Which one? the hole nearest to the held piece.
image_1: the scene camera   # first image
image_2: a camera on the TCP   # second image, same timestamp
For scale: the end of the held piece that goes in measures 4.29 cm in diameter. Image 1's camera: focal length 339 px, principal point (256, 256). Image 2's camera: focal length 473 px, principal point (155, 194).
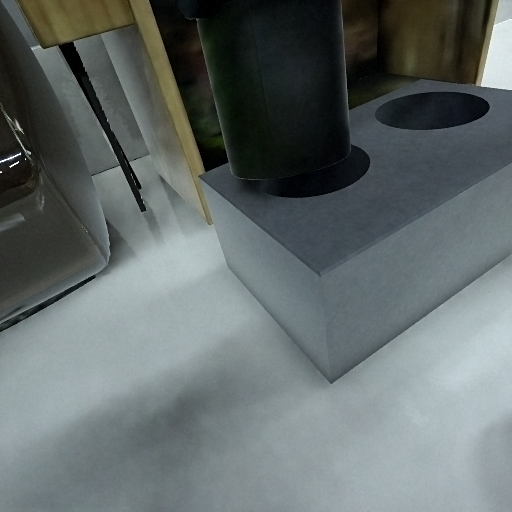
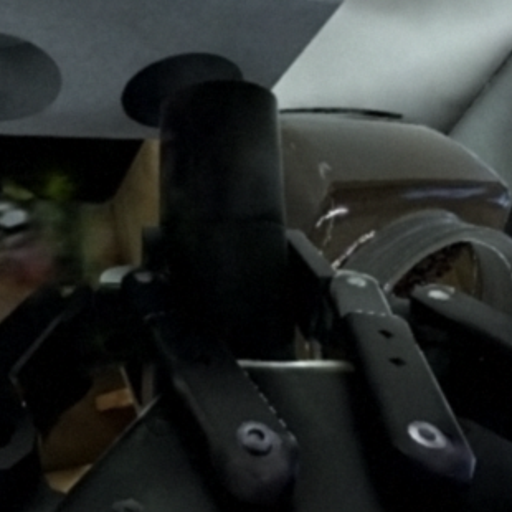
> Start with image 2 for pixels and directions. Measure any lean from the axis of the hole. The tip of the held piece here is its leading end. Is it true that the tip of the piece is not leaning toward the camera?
No
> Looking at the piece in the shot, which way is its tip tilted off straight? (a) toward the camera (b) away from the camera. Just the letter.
a
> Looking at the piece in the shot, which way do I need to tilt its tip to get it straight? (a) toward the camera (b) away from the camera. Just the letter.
b
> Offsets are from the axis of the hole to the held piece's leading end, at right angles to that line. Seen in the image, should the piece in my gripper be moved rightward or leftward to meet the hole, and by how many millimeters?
Leftward, 11.8 mm
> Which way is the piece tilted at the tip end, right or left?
Right
